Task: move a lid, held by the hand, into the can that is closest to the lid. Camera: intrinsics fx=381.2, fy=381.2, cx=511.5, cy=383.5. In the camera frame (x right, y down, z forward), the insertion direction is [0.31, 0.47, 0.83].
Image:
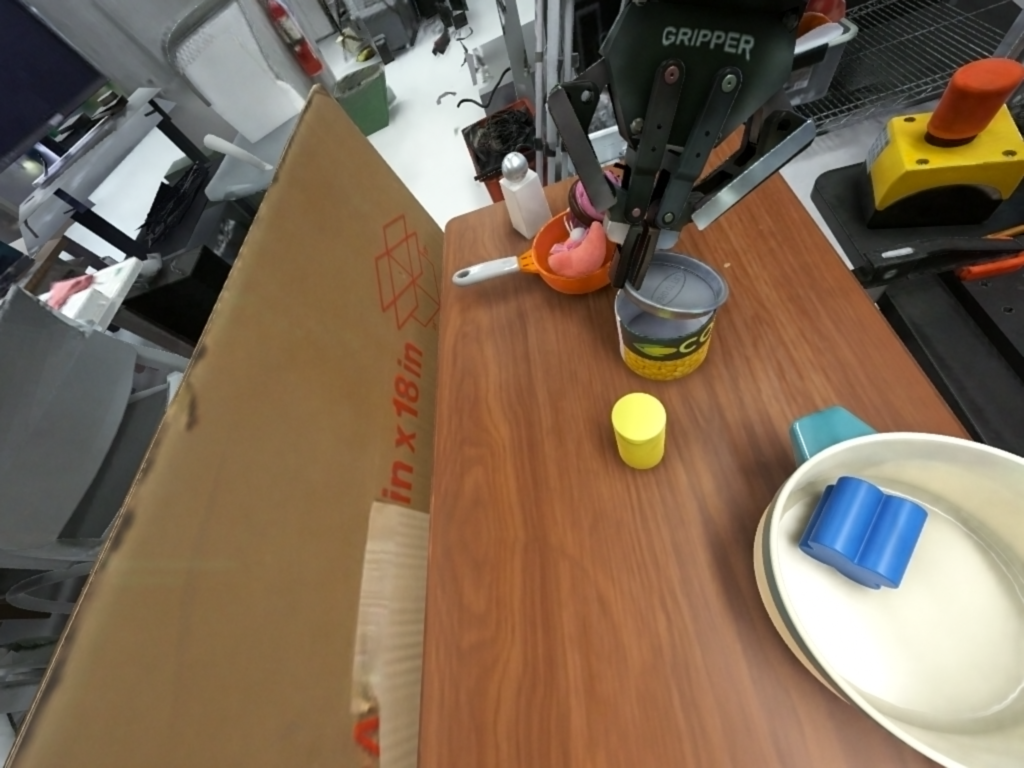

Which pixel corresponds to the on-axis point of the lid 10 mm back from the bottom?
(673, 277)

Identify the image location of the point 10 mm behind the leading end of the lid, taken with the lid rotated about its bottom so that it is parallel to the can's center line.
(668, 280)

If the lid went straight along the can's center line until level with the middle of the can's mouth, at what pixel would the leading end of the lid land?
(667, 302)

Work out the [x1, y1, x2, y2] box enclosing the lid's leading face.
[621, 266, 717, 320]

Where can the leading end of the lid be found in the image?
(668, 290)

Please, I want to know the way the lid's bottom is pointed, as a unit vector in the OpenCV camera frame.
[-0.03, 0.67, 0.74]

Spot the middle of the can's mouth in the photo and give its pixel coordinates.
(664, 300)

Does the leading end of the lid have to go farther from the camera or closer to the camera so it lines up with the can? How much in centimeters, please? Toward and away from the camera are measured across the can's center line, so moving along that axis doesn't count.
farther, 0.3 cm

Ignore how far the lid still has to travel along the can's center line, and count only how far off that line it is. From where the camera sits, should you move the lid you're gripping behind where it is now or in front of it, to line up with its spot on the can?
Behind

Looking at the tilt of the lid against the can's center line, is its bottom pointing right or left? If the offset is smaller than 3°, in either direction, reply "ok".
left

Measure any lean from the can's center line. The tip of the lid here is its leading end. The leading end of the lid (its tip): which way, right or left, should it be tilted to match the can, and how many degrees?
Right, 16.3°

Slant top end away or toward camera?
toward

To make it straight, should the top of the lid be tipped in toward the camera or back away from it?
It should be tipped 16.9 degrees in toward the camera.
